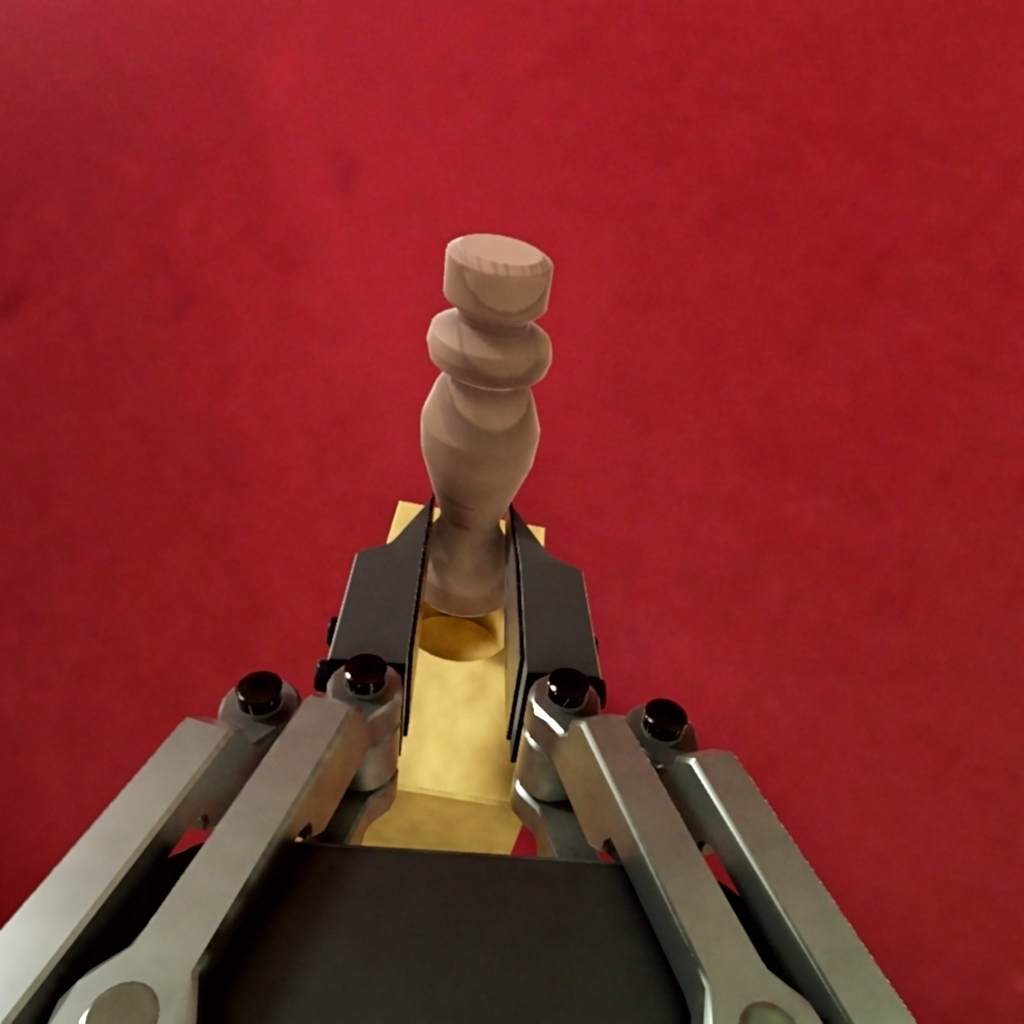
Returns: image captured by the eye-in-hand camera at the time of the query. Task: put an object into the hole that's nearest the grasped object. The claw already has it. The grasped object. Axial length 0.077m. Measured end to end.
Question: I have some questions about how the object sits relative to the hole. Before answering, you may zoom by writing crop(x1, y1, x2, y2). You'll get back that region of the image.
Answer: crop(230, 150, 850, 770)
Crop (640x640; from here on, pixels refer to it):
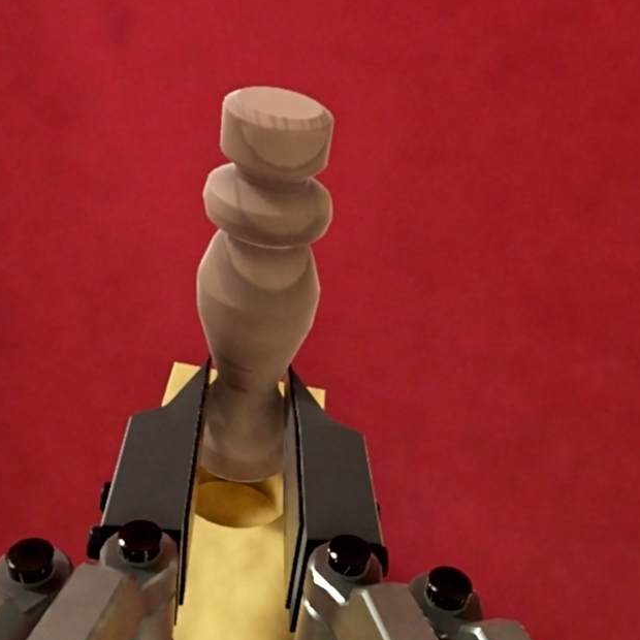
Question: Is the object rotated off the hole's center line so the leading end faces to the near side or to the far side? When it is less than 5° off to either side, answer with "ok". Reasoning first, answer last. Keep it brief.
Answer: Leading end at [239, 450]
50 mm back along its center line: [274, 257]
If it were straight, that would be at [276, 261]
The difference has a component of 3.7 px to the far side
At about 3.02 px/mm, that's 3.7 / 3.02 = 1.2 mm
Its back end leans asin(1.2 / 50) = 1° that way, so its leading end points to the near side
Answer: ok
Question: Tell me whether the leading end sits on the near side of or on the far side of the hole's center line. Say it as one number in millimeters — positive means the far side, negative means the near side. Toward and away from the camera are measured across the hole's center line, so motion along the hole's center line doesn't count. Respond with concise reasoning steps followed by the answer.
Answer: Leading end at [239, 450], hole at [234, 484]
Gap along the axis ≈ 7.4 mm
Pushed straight in, it lands at [234, 472]
Its miss has a component of 11.5 px to the far side
Scale that way ≈ 3.38 px/mm
Offset = 11.5 / 3.38 = 3.4 mm
Answer: 3.4
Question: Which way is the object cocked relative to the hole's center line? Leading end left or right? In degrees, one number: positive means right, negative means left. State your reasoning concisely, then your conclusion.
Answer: Leading end at [239, 450]
50 mm back along its center line: [274, 257]
If it were straight, that would be at [276, 261]
The difference has a component of 2.4 px left
At about 5.6 px/mm, that's 2.4 / 5.6 = 0.4 mm
Its back end leans asin(0.4 / 50) = 0° that way
Answer: 0
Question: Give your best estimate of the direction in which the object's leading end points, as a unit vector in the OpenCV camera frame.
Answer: [-0.17, 0.76, 0.63]
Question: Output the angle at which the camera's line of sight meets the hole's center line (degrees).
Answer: 40°
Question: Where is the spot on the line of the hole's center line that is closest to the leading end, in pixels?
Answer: [239, 462]
